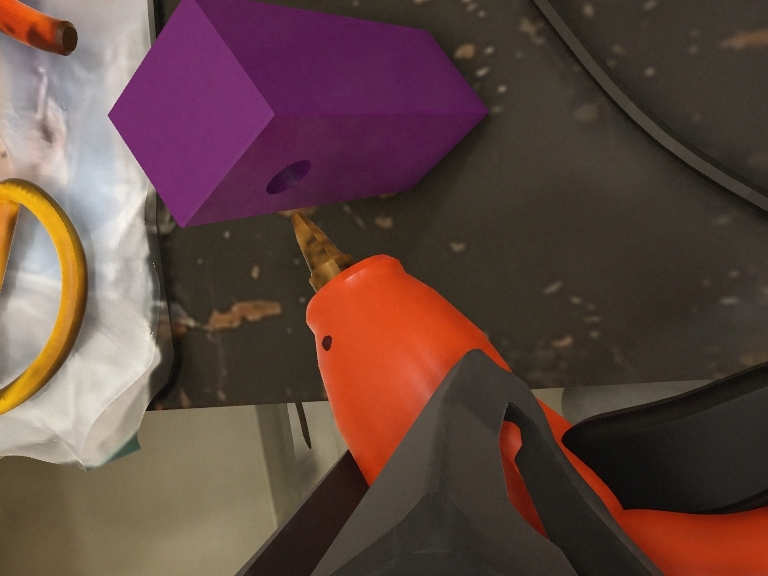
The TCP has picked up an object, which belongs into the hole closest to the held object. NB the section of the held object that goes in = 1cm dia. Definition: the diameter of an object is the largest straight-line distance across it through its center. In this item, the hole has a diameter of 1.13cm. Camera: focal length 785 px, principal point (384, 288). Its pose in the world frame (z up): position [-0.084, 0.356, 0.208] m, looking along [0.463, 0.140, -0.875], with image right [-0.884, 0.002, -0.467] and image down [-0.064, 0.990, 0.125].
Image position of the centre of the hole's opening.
(288, 177)
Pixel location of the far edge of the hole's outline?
(294, 185)
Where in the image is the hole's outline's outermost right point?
(311, 162)
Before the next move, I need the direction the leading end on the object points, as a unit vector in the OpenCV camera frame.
[-0.53, -0.81, 0.26]
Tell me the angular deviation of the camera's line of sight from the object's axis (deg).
67
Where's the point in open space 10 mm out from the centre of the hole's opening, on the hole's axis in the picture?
(314, 214)
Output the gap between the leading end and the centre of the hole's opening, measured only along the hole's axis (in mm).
8.7
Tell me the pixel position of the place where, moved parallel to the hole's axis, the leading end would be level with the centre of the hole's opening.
(273, 182)
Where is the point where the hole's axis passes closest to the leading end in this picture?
(311, 209)
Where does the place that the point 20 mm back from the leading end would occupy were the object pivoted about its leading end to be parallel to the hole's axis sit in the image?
(349, 293)
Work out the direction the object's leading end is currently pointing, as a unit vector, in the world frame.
[0.64, -0.76, -0.08]
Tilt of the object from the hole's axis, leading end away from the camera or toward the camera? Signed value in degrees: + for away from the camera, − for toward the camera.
4
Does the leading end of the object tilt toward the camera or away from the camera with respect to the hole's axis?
Away
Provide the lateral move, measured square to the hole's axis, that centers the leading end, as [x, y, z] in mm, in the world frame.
[-1.3, -1.1, -3.7]
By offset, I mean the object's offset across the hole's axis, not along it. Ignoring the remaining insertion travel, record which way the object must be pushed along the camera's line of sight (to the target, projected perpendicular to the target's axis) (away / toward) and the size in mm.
Away, 2.5 mm
